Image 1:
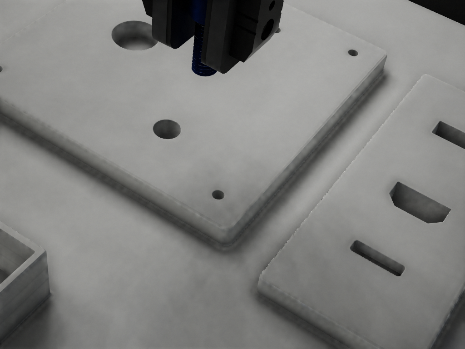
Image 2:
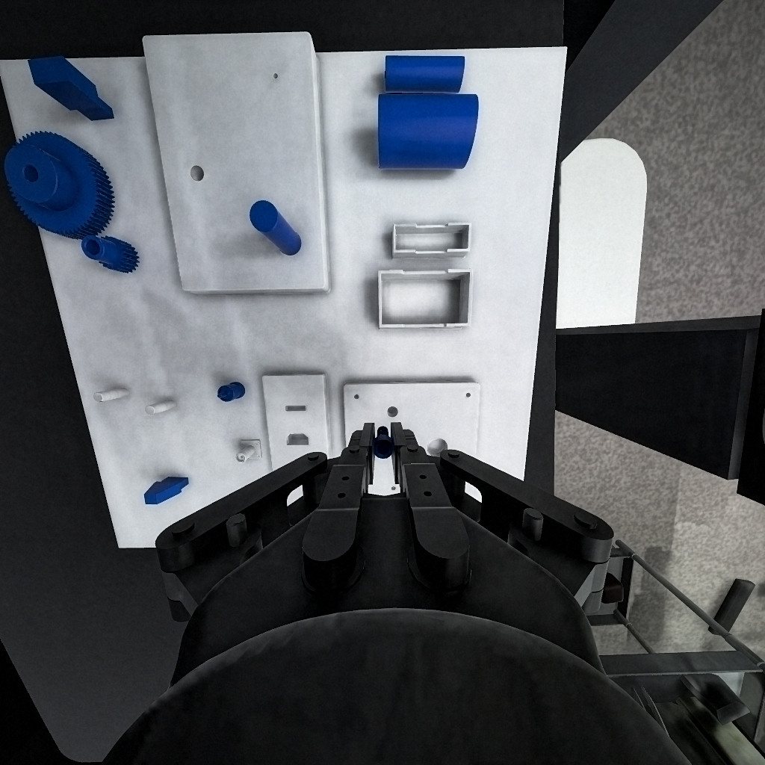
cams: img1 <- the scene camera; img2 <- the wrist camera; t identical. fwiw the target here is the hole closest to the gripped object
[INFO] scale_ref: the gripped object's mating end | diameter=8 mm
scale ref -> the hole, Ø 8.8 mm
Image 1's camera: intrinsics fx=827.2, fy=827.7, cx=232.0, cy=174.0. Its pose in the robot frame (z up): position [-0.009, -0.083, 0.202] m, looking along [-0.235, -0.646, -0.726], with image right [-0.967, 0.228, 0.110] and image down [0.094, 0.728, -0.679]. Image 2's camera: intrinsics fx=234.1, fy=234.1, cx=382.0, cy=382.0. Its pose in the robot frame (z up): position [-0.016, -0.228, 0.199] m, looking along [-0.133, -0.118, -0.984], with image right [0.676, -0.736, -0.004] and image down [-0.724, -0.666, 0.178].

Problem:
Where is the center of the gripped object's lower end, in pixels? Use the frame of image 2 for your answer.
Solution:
(382, 431)
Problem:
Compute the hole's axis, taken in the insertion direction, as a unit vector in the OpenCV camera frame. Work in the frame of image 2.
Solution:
[0.00, -0.18, 0.98]
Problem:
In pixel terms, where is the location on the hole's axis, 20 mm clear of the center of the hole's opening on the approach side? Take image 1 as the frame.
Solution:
(170, 82)
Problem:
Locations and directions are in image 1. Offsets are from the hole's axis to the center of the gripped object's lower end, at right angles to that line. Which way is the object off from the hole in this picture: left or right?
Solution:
right
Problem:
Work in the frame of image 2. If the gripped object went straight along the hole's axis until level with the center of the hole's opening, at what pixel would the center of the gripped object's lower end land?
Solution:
(382, 419)
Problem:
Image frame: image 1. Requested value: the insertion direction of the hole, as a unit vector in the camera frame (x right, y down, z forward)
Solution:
[-0.11, 0.68, 0.73]
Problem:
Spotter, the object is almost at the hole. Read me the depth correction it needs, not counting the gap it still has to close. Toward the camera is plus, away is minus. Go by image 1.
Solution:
+1 mm
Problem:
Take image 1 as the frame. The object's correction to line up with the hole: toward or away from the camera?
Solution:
Toward
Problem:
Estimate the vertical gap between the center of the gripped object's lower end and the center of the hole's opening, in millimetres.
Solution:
26 mm
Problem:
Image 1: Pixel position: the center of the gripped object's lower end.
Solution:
(204, 68)
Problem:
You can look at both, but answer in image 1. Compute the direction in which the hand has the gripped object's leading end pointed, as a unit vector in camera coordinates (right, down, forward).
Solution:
[-0.10, 0.69, 0.72]
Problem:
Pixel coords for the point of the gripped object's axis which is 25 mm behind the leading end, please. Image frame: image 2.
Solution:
(383, 447)
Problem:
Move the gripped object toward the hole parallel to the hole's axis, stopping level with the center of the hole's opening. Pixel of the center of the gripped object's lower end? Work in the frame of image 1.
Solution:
(198, 129)
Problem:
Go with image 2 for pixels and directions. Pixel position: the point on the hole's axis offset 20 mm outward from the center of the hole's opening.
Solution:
(393, 420)
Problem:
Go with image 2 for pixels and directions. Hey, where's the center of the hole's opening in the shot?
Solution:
(392, 411)
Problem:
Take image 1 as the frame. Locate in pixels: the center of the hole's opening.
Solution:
(167, 129)
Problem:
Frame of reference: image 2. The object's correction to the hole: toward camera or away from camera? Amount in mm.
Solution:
Toward camera, 6 mm.
